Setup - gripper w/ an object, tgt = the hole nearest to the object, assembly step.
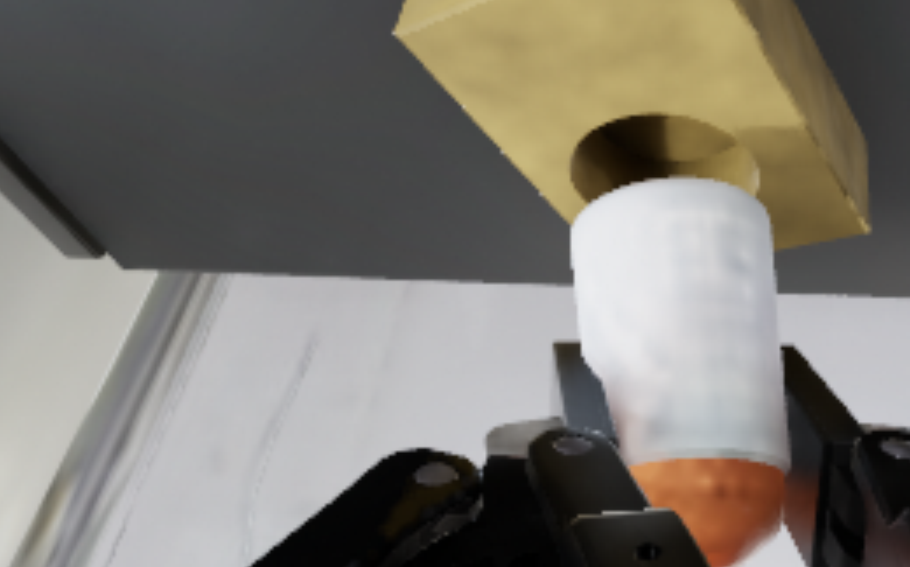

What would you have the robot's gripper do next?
Swing the object's rear end 9.9° left and 8.0° closer to the camera, pivoting on its leading end. Move the object 2 mm left and 7 mm farther from the camera. Then slide it straight in.
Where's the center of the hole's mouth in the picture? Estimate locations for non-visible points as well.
(661, 177)
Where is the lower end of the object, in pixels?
(667, 221)
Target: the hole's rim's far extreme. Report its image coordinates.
(656, 232)
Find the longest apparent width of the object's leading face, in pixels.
194 px
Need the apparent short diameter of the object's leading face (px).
89 px
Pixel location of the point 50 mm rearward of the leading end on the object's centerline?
(693, 505)
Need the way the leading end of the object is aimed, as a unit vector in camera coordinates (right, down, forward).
[0.00, -0.89, 0.46]
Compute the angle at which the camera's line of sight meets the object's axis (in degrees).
62.2°
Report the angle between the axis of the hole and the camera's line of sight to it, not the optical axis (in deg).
51.1°
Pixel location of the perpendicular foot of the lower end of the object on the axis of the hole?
(654, 241)
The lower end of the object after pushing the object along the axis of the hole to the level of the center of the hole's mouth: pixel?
(674, 156)
